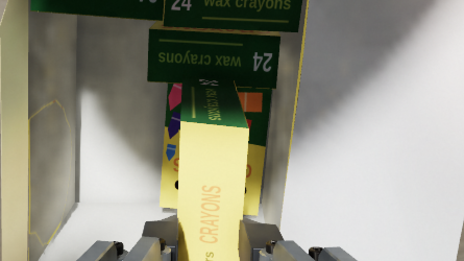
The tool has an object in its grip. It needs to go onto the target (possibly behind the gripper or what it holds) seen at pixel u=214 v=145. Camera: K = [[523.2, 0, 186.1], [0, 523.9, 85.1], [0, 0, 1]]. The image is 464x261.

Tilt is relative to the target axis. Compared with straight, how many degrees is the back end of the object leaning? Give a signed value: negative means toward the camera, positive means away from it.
+3.4°
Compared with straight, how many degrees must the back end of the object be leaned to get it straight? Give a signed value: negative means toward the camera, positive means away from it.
-3.4°
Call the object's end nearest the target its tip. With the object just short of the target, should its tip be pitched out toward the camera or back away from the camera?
Back away from the camera
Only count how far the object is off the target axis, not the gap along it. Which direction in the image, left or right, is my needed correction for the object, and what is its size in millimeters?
Right, 6 mm
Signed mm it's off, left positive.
6 mm
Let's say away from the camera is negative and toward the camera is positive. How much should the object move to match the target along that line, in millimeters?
-14 mm
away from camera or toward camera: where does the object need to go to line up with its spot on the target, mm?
away from camera, 14 mm
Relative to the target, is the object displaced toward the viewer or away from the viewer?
Toward the viewer
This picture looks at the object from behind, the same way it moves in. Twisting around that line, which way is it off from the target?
Counterclockwise.
